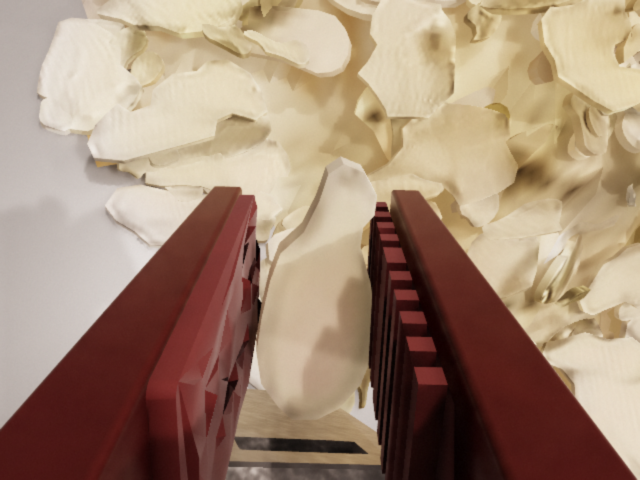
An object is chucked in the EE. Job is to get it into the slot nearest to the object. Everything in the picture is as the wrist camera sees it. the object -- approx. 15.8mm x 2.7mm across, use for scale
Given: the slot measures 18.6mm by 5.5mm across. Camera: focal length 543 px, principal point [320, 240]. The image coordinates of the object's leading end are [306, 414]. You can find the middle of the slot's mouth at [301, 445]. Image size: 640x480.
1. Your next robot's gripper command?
Tilt the object's back end 19.0 degrees away from the viewer, pivoting on its leading end. Twist it 5.4 degrees anticlockwise, as seen from its back end. Then guide it straight in.
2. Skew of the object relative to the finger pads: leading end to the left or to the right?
left
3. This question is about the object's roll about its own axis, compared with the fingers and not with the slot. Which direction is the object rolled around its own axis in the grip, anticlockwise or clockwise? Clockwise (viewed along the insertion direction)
anticlockwise
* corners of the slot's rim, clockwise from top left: [230, 436], [353, 441], [370, 454], [240, 450]
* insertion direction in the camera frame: [-0.16, 0.98, -0.08]
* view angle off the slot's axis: 73.8 degrees
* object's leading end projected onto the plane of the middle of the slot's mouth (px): [301, 445]
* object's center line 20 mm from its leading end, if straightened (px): [329, 269]
